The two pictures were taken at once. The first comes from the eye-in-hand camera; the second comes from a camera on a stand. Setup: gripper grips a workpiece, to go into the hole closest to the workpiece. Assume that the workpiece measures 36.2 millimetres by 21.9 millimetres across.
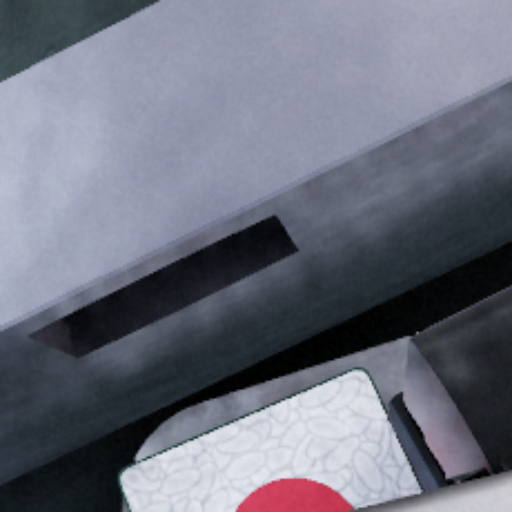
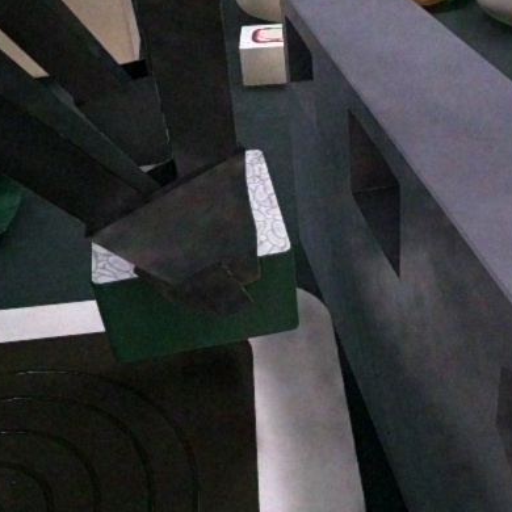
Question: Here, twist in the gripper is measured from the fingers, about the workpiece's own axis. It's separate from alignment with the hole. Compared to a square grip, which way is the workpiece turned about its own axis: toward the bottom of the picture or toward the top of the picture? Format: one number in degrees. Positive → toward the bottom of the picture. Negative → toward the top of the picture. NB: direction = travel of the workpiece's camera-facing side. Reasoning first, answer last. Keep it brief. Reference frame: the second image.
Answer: Across its leading end, its midline runs from [277, 194] to [284, 271]
Square in the fingers, that would run from [276, 190] to [285, 276]
So it's rolled about 9° toward the bottom of the picture
=> 9

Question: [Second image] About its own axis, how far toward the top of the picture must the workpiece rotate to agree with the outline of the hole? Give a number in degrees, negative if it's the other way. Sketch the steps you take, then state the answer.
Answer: Across its leading end, its midline runs from [277, 194] to [284, 271]
Matched to the hole, that would run from [276, 191] to [285, 275]
So it's rolled about 7° toward the bottom of the picture
=> 7

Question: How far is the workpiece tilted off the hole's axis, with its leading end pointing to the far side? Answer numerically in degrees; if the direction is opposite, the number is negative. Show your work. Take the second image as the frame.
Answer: If it were straight, the workpiece would be seen about 83° from end-on
It's seen about 85° from end-on
Its back end leans 85 - 83 = 2° to the far side, so its leading end points to the near side
=> -2

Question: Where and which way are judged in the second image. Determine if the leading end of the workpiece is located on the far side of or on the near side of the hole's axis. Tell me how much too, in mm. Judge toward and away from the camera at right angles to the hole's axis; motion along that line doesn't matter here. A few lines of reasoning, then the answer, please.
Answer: The second image: leading end at [281, 234], hole at [372, 188]
The first image: leading end at [245, 425], hole at [169, 291]
Let g be the gap along the axis, d the offset away from the second image's camera, and s the offset downward in the second image
s ≈ 6.4 mm
In the second image it looks 20.5 mm out along the axis: 0.97 g + 0.24 d = 20.5
In the first image it looks 2.3 mm across the axis (right is positive): -0.76 d + 0.65 s = 2.3
Solving: g = 20.5 mm, d = 2.4 mm
=> far side, 2.4 mm
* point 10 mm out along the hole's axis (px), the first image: [197, 355]
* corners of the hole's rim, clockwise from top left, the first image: [24, 335], [274, 212], [299, 251], [79, 358]
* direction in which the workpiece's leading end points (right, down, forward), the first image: [-0.37, -0.86, 0.36]
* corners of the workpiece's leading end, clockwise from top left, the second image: [262, 147], [294, 251], [300, 329], [270, 222]
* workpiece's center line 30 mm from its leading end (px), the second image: [135, 259]
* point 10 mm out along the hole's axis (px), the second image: [326, 196]
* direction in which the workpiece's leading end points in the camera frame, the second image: [0.97, -0.17, 0.17]
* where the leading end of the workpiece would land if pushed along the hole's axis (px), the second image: [374, 218]
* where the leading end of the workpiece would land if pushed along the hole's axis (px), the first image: [188, 296]
